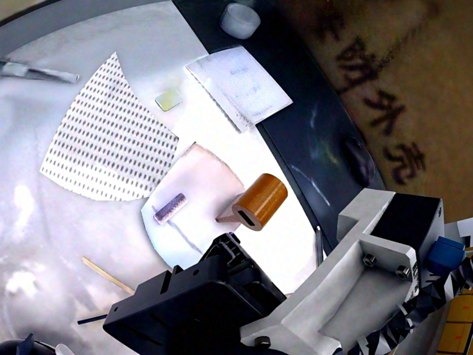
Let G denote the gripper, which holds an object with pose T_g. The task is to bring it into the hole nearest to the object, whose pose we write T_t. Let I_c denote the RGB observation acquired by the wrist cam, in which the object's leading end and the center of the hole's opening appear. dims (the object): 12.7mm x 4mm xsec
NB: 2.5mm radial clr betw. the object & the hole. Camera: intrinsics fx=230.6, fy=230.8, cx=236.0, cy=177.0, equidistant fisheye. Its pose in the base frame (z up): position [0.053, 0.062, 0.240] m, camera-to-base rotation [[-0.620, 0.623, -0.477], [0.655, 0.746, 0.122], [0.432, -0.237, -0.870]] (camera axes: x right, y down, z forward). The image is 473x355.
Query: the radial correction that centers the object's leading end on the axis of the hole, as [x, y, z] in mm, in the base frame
[0.0, -2.2, -3.8]

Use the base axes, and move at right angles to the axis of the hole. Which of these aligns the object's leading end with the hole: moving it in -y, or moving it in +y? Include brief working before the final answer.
Move right ≈ -3.2 mm, along [0.00, 0.95, 0.31]
Move away from the camera ≈ 2.9 mm, along [0.00, 0.31, -0.95]
y: -3.2 × 0.95 + 2.9 × 0.31 = -2.1 mm
So: -y

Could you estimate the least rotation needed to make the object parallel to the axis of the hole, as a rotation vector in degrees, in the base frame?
[0, 0, 0]
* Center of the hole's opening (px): [246, 218]
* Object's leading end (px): [235, 236]
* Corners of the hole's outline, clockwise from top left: [236, 211], [242, 210], [255, 225], [250, 225]
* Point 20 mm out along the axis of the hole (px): [231, 235]
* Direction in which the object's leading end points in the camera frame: [0.62, -0.62, 0.47]
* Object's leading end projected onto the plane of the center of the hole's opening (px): [250, 219]
